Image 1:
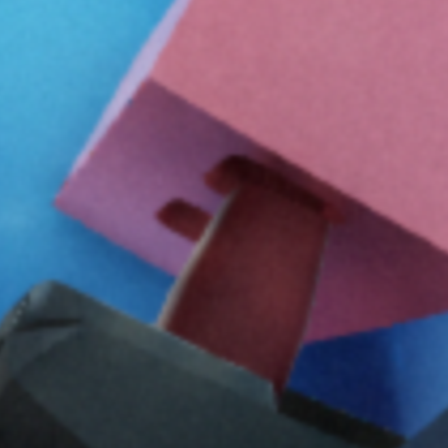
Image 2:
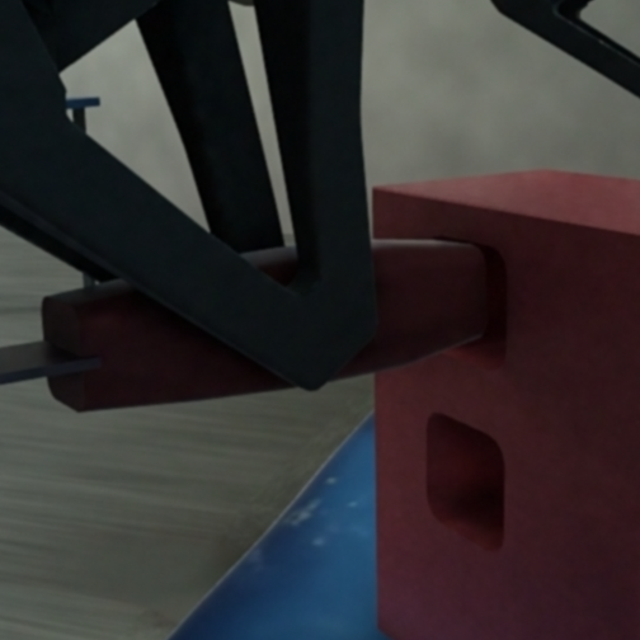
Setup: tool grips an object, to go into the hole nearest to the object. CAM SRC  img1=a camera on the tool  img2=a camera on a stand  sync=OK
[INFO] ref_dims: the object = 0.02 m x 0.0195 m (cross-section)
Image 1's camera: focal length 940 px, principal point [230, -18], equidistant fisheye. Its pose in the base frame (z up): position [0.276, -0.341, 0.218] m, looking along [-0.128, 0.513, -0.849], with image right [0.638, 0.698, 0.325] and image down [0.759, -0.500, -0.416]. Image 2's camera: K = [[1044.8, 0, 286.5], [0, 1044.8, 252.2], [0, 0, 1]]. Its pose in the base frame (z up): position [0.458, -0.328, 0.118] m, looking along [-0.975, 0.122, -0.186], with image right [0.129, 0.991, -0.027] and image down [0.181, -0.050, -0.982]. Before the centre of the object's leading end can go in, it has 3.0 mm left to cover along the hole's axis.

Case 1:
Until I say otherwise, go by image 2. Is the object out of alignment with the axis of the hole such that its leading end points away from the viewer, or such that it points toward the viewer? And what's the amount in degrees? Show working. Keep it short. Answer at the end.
If it were straight, the object would be seen about 53° from end-on
It's seen about 50° from end-on
Its rear end leans 53 - 50 = 3° toward the viewer, so its leading end points away from the viewer
So: 3 deg away
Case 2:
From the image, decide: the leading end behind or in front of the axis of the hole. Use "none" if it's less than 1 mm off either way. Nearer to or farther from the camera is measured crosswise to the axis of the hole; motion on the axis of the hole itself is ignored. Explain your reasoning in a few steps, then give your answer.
Image 2: leading end at [453, 288], hole at [464, 301]
Image 1: leading end at [275, 213], hole at [271, 198]
Let g be the gap along the axis, d the offset away from image 2's camera, and s the offset downward in image 2
s ≈ -2.5 mm
In image 2 it looks 1.3 mm out along the axis: 0.79 g + 0.61 d + 0.01 s = 1.3
In image 1 it looks 1.6 mm across the axis (right is positive): -1.0 d + 0.05 s = 1.6
Solving: g = 3.0 mm, d = -1.7 mm
So: in front
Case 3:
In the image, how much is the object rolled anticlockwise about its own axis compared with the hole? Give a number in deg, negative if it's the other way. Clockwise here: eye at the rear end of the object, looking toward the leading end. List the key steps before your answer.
Across its leading end, its midline runs from [452, 241] to [455, 334]
Matched to the hole, that would run from [454, 241] to [453, 333]
So it's rolled about 4° anticlockwise
So: 4
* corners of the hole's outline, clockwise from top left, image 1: [195, 181], [236, 148], [354, 217], [301, 241]
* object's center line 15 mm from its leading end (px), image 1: [242, 297]
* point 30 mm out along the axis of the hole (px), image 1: [194, 361]
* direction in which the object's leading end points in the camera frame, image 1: [0.37, -0.77, 0.53]
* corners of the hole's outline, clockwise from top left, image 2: [425, 231], [507, 249], [506, 377], [426, 347]
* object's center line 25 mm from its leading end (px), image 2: [331, 308]
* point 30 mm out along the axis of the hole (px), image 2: [314, 327]
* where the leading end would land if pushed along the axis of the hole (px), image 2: [467, 285]
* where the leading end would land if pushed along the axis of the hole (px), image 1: [283, 197]
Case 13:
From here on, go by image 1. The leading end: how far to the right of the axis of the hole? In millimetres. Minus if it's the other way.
1.7
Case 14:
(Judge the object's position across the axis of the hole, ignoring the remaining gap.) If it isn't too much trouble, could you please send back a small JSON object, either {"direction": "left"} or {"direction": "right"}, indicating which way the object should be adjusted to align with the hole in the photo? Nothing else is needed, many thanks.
{"direction": "left"}
